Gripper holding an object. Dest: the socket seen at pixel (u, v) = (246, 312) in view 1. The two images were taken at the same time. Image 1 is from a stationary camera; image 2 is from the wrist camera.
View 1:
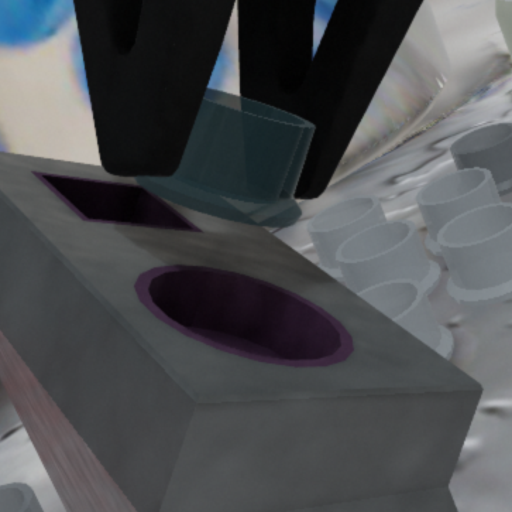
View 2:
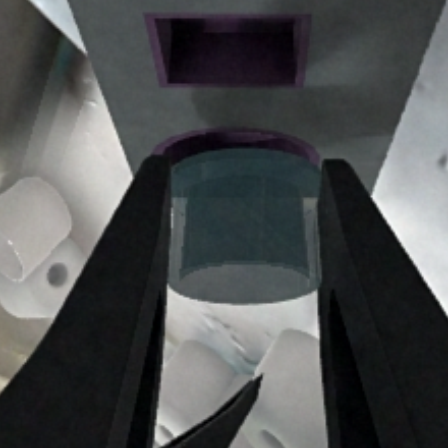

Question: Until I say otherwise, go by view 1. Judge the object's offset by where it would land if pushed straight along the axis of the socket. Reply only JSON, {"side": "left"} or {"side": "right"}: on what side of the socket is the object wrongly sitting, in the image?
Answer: {"side": "left"}
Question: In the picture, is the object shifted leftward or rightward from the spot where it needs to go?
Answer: It's shifted leftward.
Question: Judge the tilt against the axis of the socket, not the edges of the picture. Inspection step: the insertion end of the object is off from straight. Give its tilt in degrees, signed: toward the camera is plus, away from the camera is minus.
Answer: 3°
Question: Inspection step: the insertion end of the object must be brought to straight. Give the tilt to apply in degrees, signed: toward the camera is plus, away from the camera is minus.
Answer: -3°
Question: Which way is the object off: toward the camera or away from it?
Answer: Away from the camera, 13.5 mm.
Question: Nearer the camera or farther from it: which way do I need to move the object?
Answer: Nearer the camera.
